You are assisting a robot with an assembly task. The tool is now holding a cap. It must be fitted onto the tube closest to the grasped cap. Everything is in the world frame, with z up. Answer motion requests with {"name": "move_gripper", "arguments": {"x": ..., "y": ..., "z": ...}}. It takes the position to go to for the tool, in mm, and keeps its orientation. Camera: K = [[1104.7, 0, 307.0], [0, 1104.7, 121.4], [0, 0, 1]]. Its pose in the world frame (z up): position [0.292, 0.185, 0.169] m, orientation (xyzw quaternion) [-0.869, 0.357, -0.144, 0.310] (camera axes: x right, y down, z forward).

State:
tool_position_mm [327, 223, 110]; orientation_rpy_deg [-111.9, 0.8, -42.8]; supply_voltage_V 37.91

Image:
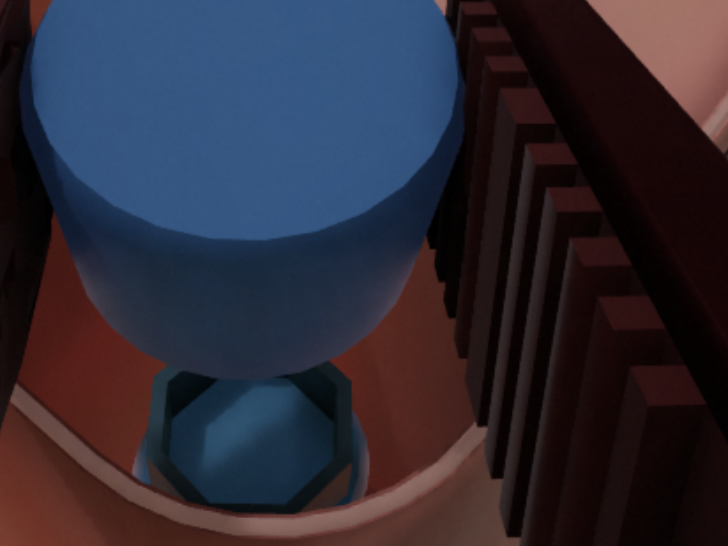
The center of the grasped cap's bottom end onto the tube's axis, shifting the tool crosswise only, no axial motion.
{"name": "move_gripper", "arguments": {"x": 326, "y": 222, "z": 110}}
